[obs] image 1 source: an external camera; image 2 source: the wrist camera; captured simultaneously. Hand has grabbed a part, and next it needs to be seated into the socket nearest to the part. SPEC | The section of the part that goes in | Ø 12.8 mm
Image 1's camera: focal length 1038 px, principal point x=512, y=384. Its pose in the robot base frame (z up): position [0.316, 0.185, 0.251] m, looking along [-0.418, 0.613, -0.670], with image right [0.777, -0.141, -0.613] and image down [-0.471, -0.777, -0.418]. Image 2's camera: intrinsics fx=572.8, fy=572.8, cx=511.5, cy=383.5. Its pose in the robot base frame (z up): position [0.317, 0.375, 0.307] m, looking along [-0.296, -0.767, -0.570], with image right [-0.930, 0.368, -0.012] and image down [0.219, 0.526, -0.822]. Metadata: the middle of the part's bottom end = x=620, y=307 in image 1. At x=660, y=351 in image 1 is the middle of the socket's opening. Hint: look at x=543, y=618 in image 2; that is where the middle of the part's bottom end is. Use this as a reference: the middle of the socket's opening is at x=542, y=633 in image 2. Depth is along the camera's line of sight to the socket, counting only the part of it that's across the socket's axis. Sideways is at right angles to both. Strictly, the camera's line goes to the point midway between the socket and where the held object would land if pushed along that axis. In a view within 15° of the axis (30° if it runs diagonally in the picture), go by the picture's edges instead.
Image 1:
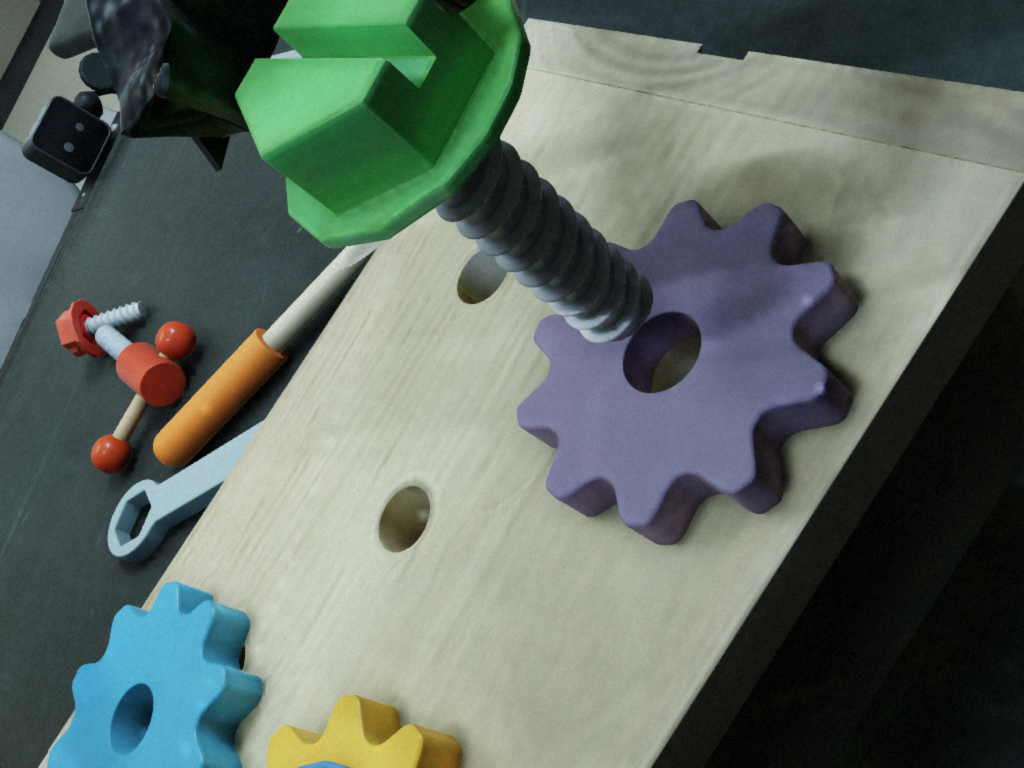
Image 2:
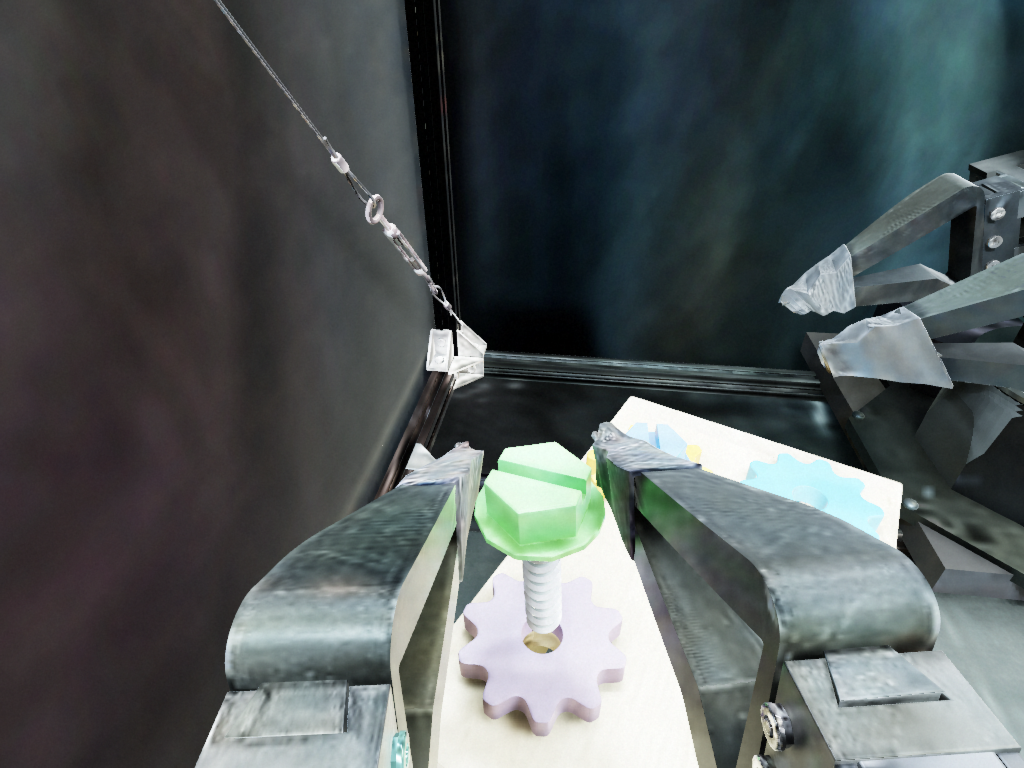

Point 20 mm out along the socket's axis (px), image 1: x=584, y=287
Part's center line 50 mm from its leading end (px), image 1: x=386, y=92
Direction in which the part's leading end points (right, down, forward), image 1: [0.58, 0.41, 0.70]
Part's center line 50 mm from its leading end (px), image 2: x=539, y=503
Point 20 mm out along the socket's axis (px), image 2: x=543, y=595
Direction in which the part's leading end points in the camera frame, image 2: [0.05, 0.83, 0.56]
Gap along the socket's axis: 10.9 mm
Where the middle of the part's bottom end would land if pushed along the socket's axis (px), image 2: x=543, y=638
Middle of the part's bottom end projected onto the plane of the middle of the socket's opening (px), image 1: x=660, y=341

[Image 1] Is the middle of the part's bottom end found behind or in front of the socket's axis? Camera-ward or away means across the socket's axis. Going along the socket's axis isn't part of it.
Behind

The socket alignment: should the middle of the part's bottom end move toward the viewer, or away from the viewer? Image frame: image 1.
Toward

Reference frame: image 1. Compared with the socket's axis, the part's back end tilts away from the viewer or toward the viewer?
Toward

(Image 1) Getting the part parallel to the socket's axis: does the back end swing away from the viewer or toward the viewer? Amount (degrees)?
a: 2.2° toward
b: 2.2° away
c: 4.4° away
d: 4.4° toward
b

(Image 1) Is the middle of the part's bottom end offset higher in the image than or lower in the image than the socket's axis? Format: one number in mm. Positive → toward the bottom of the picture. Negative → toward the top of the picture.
-1.1

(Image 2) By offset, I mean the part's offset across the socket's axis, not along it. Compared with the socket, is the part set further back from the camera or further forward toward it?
Further forward
